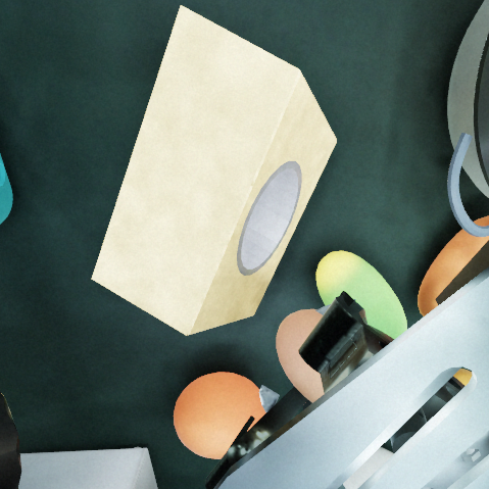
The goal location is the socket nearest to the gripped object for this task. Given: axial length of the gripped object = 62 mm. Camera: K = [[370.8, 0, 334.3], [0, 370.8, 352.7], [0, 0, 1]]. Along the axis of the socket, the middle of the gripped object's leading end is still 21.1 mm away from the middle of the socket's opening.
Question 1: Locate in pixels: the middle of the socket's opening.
(271, 221)
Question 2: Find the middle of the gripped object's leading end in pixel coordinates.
(284, 320)
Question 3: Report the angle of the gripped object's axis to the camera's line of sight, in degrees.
74
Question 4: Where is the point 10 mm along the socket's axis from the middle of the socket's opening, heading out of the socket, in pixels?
(291, 233)
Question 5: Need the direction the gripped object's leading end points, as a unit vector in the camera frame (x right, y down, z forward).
[-0.75, -0.65, 0.11]
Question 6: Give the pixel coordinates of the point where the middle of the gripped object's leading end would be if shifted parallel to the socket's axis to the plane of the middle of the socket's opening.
(246, 298)
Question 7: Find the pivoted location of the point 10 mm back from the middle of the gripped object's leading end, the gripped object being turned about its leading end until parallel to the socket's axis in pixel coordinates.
(302, 331)
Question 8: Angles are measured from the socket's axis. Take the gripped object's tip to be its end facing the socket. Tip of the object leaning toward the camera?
No
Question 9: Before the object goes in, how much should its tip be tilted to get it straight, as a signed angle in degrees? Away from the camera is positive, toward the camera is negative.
-5°
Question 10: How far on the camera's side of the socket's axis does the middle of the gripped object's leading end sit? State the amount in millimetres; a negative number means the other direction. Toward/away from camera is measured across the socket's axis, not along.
-18
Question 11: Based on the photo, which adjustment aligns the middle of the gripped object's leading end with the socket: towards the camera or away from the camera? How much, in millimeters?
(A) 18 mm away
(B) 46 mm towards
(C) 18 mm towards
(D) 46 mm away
C
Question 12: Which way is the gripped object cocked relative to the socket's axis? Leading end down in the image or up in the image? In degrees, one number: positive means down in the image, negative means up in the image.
-10
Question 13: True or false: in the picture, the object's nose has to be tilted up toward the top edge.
False
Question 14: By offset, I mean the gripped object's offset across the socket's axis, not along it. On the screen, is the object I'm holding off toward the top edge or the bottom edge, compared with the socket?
bottom
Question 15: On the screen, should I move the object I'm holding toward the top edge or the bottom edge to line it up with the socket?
top
